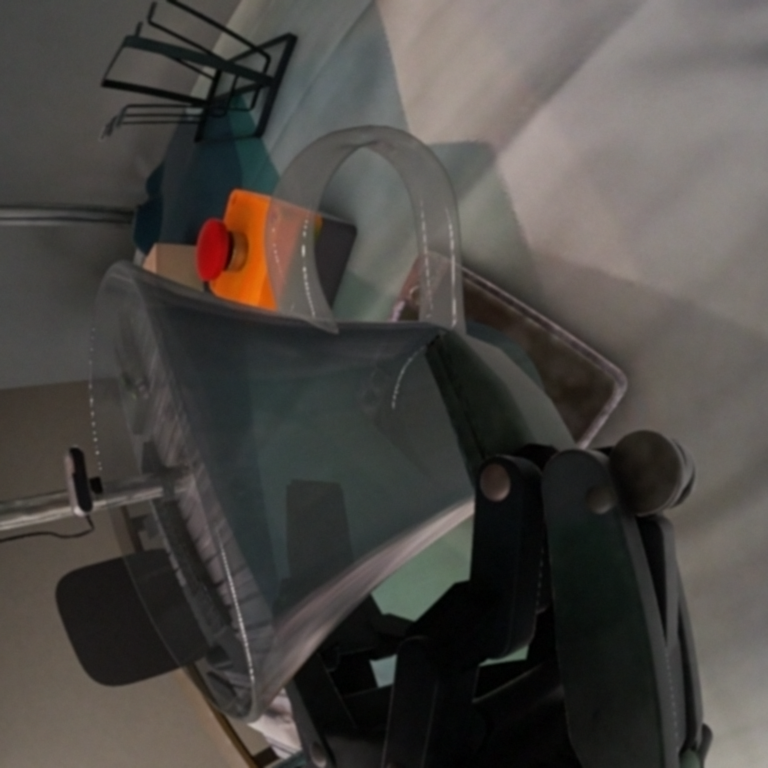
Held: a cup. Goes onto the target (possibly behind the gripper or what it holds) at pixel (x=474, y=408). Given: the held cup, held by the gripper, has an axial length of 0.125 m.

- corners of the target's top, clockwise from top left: (444,266), (622,385), (496,546), (370,423)
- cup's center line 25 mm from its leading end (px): (430,421)
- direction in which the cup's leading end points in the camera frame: [0.65, -0.10, 0.76]
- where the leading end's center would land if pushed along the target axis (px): (495,400)

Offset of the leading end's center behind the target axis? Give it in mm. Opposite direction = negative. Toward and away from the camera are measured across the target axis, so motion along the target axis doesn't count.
-11.8

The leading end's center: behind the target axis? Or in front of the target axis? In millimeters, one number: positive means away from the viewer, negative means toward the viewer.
-11.8

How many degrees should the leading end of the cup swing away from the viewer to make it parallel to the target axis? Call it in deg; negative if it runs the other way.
-1

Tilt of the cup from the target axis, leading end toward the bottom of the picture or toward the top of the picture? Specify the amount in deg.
1 degree up
